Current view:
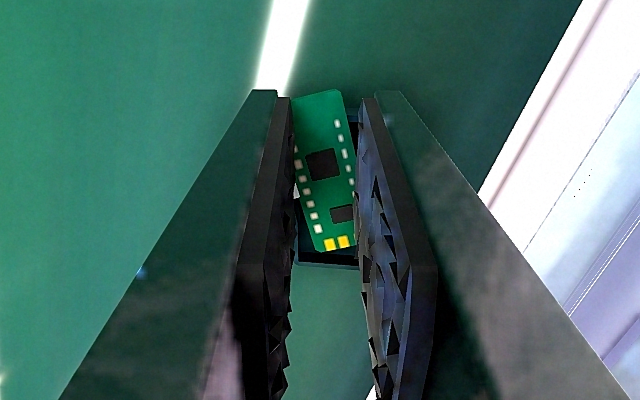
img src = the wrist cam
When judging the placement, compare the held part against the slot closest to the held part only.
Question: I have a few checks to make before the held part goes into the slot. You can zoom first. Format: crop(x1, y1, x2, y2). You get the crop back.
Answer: crop(130, 0, 520, 390)
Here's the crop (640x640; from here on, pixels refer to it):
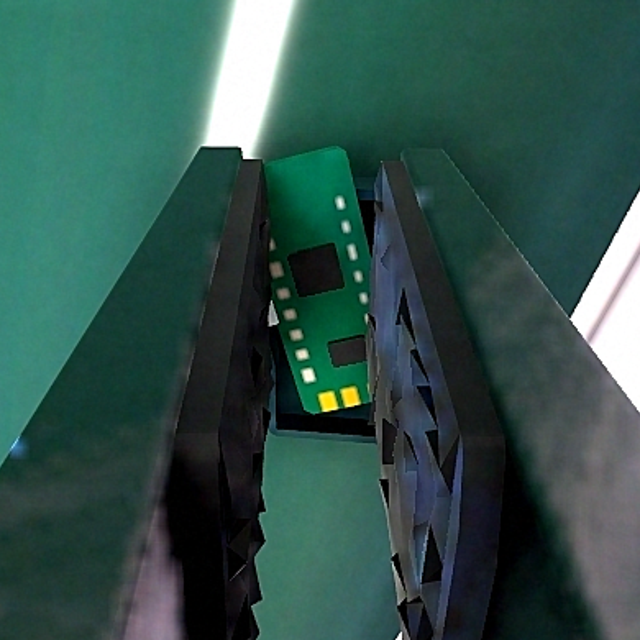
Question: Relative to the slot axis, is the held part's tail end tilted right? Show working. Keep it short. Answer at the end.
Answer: Leading end at (323, 288)
10 mm back along its center line: (325, 339)
If it were straight, that would be at (311, 338)
The difference has a component of 14.1 px right
At about 10.94 px/mm, that's 14.1 / 10.94 = 1.3 mm
Its tail end leans asin(1.3 / 10) = 7° that way, so its leading end points left
So: Yes
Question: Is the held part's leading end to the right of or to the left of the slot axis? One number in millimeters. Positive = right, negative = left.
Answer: -1.6
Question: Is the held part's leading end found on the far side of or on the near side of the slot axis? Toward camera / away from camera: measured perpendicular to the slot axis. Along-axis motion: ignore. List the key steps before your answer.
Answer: Leading end at (323, 288), slot at (330, 325)
Gap along the axis ≈ 6.5 mm
Pushed straight in, it lands at (329, 262)
Its miss has a component of 61.7 px to the near side
Scale that way ≈ 7.87 px/mm
Offset = 61.7 / 7.87 = 7.8 mm
So: Near side
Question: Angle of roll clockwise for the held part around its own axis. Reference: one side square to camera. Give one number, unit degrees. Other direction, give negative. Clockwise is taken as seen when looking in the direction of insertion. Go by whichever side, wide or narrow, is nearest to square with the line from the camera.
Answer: -11
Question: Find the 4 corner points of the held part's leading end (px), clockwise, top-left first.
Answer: (230, 171), (344, 142), (402, 389), (305, 409)
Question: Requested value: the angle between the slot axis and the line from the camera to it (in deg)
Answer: 30
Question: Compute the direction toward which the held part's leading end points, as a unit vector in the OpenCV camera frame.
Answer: [-0.01, -0.50, 0.86]
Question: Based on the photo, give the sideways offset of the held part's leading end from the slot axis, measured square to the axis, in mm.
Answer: 8.0
